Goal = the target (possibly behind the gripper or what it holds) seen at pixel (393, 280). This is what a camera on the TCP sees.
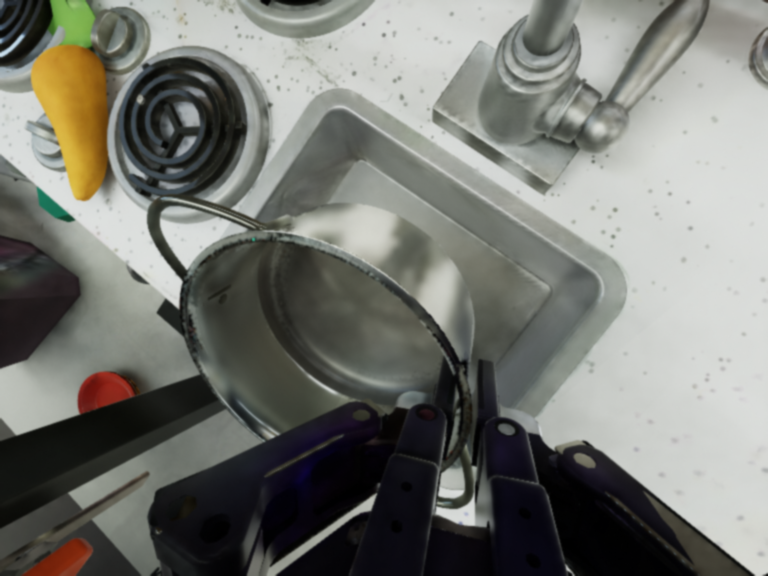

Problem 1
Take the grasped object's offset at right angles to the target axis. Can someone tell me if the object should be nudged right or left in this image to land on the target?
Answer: It should be nudged right.

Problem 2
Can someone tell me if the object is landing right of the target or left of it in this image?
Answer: It's landing left of it.

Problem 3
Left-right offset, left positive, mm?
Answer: 7 mm

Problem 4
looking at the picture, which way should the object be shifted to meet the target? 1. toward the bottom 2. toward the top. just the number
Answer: 2

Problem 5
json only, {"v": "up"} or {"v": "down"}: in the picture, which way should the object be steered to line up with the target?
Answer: {"v": "up"}

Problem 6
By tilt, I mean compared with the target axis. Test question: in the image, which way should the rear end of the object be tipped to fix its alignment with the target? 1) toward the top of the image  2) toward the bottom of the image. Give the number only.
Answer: 1

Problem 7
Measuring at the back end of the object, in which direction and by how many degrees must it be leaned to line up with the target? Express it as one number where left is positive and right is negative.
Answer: -11°

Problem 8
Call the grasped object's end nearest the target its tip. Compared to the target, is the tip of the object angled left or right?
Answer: Right.

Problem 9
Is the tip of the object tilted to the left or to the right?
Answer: The tip is tilted to the right.
